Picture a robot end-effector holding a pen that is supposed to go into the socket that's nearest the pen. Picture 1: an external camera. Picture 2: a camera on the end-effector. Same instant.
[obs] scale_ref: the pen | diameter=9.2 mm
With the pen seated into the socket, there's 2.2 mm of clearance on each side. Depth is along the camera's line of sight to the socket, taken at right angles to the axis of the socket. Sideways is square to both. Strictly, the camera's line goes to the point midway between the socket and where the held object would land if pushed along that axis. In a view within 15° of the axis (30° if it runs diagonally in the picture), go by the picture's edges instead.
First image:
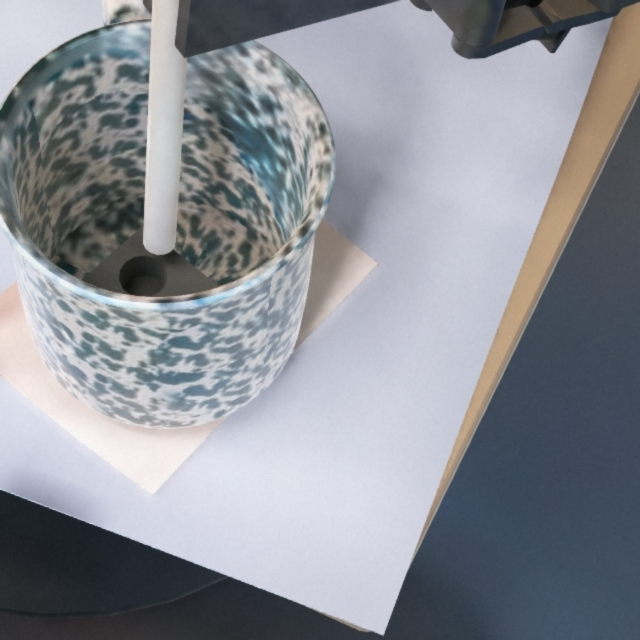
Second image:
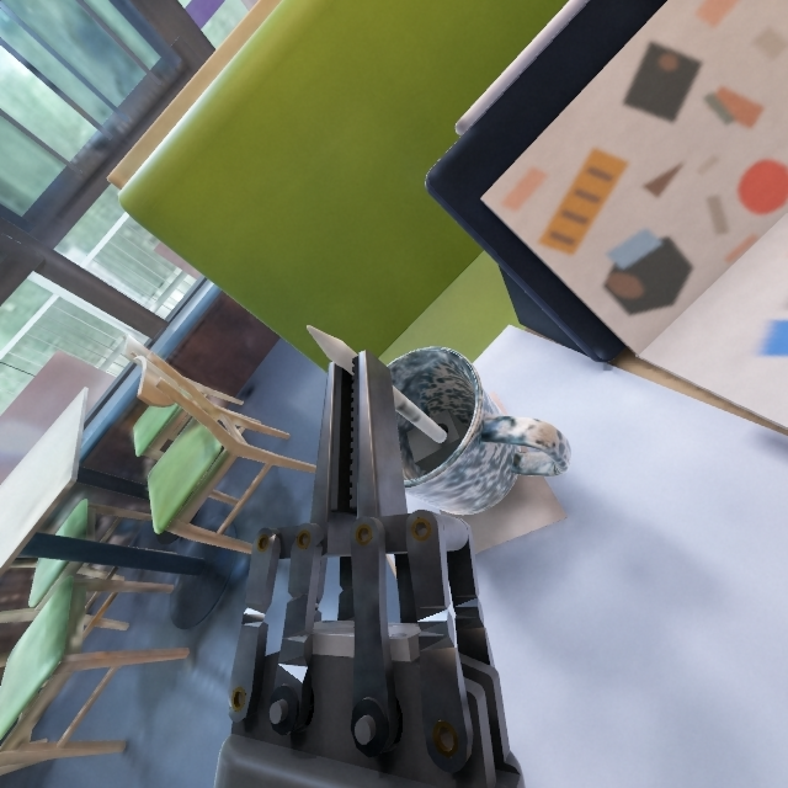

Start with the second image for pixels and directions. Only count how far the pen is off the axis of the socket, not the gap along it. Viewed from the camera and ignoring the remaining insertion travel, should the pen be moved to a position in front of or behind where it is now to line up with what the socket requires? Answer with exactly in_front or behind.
behind
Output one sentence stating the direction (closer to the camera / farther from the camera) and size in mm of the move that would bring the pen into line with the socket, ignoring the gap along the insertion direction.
Move it 8 mm farther from the camera.
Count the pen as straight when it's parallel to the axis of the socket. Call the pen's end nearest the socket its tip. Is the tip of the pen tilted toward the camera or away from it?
away
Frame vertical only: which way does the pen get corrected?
Toward the top
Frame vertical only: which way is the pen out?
Toward the bottom
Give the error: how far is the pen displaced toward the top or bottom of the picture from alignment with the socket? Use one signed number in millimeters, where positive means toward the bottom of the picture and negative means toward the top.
+2 mm
